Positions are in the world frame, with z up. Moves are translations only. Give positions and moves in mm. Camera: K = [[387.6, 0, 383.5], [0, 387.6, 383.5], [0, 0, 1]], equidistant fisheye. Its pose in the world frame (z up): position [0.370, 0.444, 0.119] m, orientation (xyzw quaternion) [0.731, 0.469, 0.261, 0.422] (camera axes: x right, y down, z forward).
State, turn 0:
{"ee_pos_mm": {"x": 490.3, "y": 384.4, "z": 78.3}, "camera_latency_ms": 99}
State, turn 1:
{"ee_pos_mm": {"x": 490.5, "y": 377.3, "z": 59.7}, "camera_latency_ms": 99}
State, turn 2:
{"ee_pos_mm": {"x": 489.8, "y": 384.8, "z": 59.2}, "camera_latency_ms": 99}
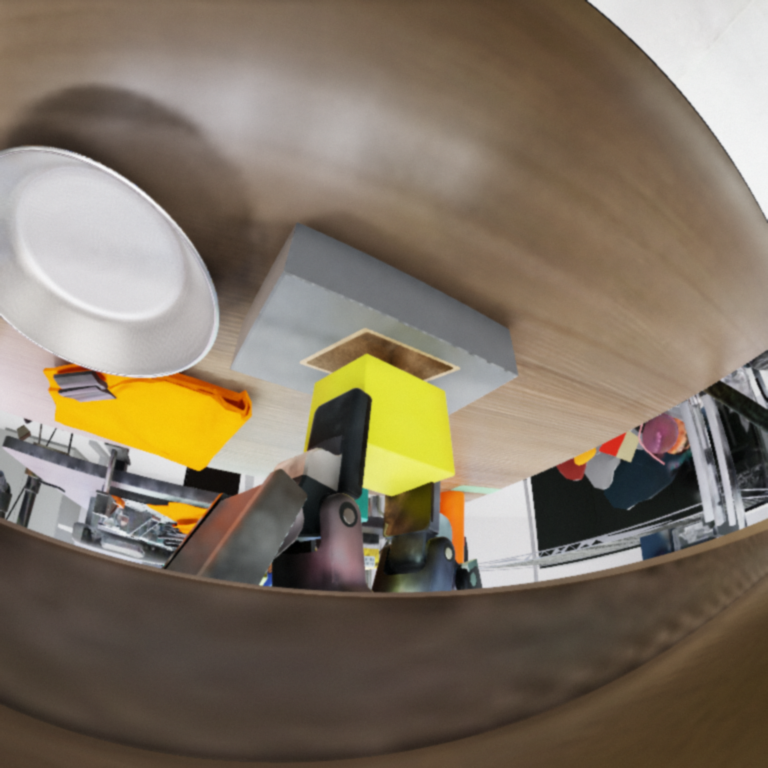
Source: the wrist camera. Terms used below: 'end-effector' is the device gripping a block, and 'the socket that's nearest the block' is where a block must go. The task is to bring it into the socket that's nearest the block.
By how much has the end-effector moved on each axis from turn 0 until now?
{"x": -0.5, "y": 0.4, "z": -19.1}

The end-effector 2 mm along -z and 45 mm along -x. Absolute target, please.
{"x": 444.8, "y": 384.8, "z": 57.2}

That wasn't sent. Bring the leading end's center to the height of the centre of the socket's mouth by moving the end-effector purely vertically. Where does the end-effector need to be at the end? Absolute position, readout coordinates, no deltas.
{"x": 489.8, "y": 384.8, "z": 50.2}
